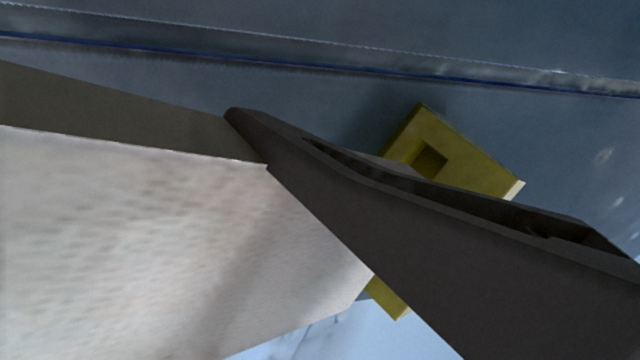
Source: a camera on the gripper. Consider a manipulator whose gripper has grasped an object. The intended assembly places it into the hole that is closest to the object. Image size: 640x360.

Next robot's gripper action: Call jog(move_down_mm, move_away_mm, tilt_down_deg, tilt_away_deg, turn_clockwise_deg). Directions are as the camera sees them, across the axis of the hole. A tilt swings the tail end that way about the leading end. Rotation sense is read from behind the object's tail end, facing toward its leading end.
jog(-16.5, 8.1, 0, -1, 2)
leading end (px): (376, 237)
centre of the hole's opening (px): (392, 199)
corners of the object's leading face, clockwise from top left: (406, 163), (439, 189), (348, 308), (320, 281)
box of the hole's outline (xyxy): [341, 136, 448, 260]
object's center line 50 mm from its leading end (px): (315, 245)
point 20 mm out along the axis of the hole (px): (377, 198)
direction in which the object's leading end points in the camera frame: [0.48, 0.06, 0.87]
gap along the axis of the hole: 43.4 mm
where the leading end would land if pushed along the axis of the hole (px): (410, 233)
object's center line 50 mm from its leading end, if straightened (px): (317, 246)
